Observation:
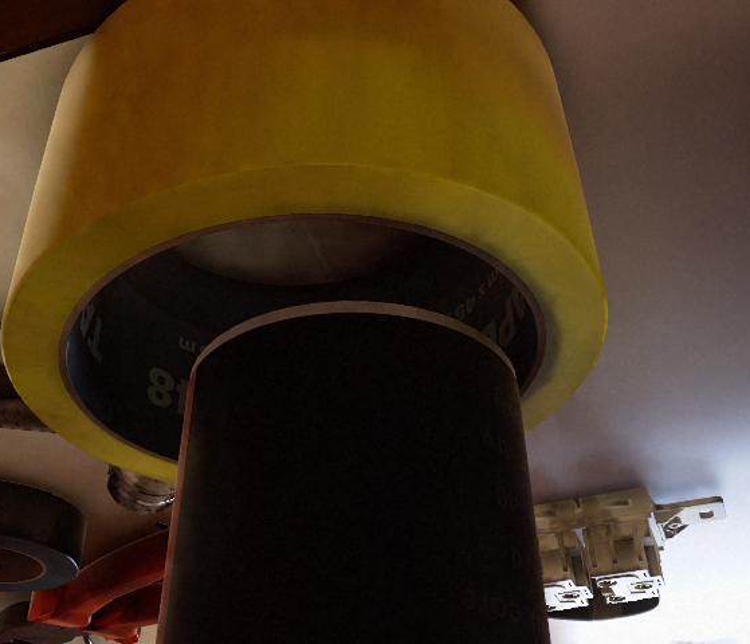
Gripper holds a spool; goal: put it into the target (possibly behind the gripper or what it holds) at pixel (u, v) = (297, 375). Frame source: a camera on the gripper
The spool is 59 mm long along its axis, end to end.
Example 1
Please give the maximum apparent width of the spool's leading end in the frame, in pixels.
327

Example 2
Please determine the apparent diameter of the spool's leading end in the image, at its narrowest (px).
165

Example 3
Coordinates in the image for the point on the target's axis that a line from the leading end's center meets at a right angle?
[296, 414]

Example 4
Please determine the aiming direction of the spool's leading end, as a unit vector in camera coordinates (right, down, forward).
[0.02, -0.82, 0.57]

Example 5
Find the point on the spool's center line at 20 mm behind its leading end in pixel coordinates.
[352, 516]

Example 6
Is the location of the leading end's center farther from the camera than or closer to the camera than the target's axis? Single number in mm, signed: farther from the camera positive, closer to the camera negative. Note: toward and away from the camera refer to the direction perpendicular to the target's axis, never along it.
-6

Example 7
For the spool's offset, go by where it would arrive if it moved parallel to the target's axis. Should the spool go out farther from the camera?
Yes

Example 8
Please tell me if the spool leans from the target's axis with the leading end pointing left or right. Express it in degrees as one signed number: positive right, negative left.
1

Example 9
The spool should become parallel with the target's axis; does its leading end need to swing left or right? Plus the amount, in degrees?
1 deg left

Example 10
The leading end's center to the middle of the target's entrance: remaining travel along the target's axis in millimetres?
7 mm

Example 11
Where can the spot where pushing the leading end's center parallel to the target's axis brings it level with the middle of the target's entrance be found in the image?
[351, 357]

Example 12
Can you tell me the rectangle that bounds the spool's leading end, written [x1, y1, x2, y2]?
[189, 300, 515, 466]

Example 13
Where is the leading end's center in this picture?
[352, 396]

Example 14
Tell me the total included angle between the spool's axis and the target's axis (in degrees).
1
